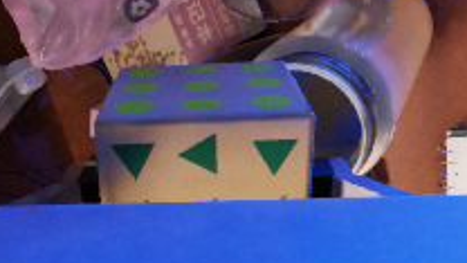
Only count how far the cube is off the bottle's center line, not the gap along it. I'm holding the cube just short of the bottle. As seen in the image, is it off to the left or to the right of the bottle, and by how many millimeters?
To the left, 28 mm
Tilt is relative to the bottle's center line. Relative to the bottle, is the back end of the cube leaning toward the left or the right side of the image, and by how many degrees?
Toward the right side, 25 degrees
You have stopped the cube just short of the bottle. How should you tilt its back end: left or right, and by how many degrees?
Left, 25°
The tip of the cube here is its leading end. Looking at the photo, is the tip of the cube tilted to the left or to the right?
To the left.
